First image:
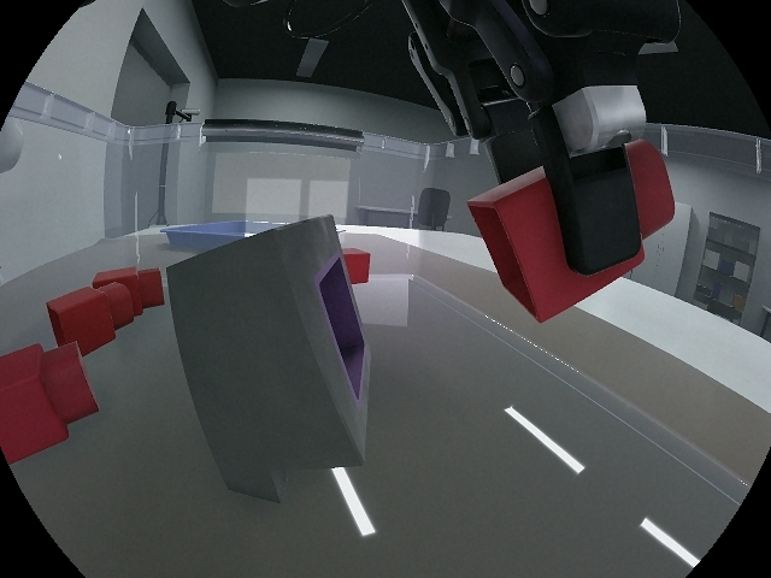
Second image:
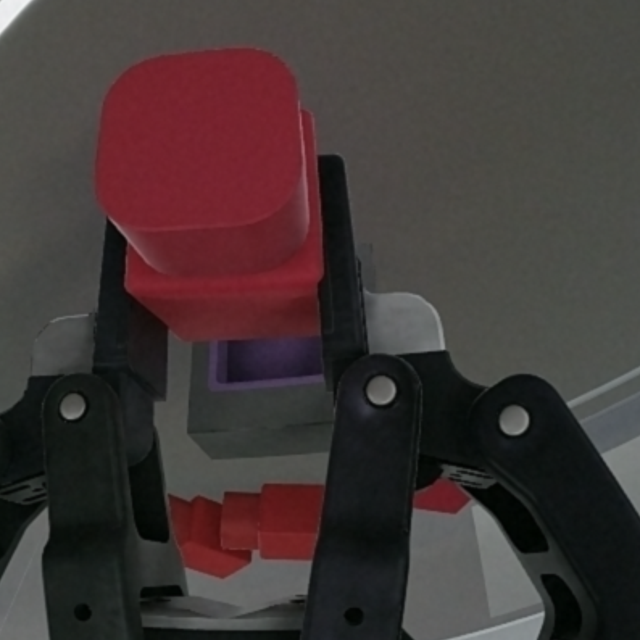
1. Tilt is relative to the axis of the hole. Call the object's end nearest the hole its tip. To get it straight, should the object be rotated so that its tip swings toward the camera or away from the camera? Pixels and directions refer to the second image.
Toward the camera
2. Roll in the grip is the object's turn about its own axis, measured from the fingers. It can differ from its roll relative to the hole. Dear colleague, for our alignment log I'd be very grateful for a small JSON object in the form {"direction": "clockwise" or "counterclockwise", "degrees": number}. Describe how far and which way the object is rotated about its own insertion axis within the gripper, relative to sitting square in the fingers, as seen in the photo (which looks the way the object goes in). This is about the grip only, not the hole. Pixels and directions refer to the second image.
{"direction": "clockwise", "degrees": 2}
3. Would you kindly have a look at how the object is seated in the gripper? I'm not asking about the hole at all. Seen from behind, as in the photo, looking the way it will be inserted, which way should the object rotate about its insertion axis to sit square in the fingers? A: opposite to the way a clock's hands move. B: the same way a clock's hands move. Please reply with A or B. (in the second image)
A
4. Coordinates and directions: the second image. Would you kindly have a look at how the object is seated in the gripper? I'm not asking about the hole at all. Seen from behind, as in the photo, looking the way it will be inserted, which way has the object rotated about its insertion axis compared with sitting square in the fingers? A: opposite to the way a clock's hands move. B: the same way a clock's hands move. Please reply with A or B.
B
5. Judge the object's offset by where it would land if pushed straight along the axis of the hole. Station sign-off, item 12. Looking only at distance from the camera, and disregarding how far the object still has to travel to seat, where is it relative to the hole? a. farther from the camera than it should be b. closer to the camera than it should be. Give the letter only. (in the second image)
b
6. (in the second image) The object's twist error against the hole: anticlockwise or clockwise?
The twist error is clockwise.
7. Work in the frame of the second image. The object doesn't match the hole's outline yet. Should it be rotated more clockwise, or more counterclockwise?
It should be rotated more counterclockwise.
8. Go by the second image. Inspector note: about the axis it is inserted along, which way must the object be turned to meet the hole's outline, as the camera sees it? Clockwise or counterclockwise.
counterclockwise
